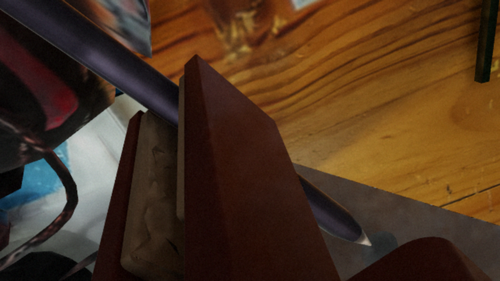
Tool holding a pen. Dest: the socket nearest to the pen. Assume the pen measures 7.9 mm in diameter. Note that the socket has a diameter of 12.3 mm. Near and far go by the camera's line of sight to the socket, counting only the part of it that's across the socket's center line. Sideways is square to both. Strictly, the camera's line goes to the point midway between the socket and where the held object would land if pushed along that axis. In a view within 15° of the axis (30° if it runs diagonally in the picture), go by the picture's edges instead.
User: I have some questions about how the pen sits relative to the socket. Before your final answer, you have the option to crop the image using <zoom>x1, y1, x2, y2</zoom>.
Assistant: <zoom>310, 161, 430, 281</zoom>
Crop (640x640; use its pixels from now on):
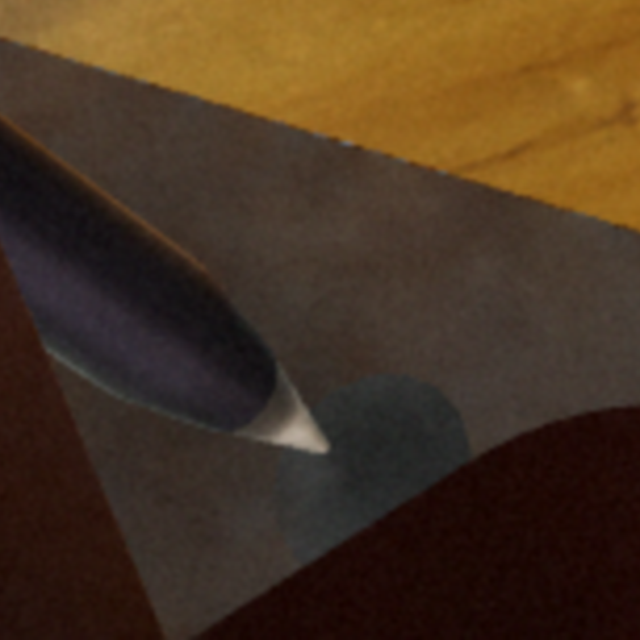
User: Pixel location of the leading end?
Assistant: [322, 446]
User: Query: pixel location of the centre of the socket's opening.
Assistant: [368, 474]
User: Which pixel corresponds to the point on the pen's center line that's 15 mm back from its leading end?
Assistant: [165, 335]
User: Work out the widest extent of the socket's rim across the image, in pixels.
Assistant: 218
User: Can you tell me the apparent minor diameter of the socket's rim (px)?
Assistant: 178
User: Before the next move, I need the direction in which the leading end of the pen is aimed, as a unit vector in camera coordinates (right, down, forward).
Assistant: [0.68, 0.50, 0.54]
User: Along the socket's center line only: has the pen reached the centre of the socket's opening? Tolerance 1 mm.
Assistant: no
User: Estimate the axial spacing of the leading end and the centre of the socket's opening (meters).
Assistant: 0.006
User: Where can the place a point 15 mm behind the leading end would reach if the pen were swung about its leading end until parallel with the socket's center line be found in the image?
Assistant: [161, 317]
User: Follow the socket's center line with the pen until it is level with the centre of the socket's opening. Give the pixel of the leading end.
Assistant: [384, 496]
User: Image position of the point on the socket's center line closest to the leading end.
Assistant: [306, 424]
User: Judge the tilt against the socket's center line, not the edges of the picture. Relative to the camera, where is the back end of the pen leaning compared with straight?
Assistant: Toward the camera
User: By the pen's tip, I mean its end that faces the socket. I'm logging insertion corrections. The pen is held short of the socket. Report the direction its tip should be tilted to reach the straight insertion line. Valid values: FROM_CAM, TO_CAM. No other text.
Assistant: TO_CAM
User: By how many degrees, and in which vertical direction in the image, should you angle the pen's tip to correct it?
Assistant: 2° down
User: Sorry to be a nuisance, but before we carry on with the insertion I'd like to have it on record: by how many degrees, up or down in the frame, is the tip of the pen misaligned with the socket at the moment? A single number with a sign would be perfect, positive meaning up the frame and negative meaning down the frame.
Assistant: +2°
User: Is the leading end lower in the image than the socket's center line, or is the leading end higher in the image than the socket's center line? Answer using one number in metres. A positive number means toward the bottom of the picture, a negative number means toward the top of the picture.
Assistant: 0.000
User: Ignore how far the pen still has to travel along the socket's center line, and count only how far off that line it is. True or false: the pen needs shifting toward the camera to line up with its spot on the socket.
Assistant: False
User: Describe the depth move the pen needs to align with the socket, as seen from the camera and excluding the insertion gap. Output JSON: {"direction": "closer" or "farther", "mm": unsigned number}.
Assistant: {"direction": "farther", "mm": 2}
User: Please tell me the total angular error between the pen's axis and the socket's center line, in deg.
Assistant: 4
